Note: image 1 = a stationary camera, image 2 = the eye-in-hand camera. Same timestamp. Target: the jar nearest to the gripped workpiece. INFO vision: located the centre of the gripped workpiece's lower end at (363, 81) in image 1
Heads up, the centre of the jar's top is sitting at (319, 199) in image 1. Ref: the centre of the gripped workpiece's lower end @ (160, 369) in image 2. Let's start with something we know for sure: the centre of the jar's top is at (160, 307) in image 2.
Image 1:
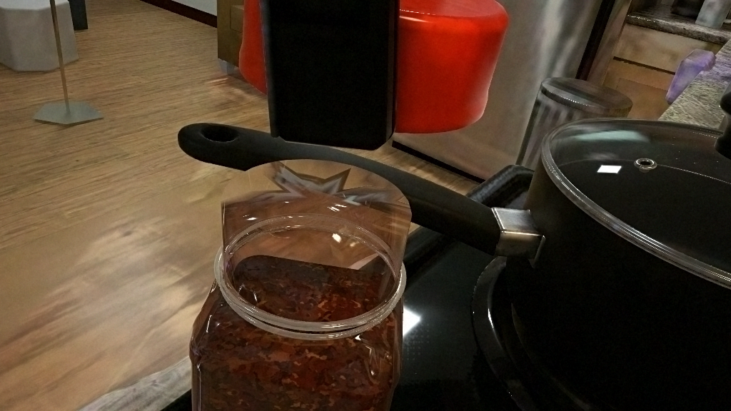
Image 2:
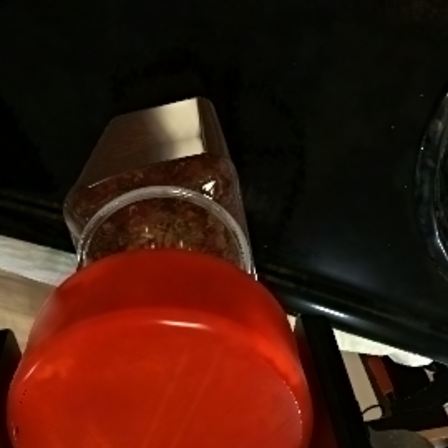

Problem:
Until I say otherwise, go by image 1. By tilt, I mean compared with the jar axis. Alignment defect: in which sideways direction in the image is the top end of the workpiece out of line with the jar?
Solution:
Right
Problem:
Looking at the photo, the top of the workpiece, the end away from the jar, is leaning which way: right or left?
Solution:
right
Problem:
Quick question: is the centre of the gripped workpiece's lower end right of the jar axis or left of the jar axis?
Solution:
right
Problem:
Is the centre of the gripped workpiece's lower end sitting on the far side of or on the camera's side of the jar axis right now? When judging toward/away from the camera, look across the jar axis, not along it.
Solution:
camera's side
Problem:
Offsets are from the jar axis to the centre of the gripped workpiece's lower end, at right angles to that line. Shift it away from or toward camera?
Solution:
Away
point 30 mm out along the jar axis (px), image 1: (330, 91)
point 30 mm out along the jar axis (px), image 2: (155, 382)
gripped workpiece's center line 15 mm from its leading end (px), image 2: (158, 420)
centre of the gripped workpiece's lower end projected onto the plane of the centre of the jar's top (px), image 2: (165, 282)
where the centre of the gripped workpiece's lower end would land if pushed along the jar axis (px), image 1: (345, 210)
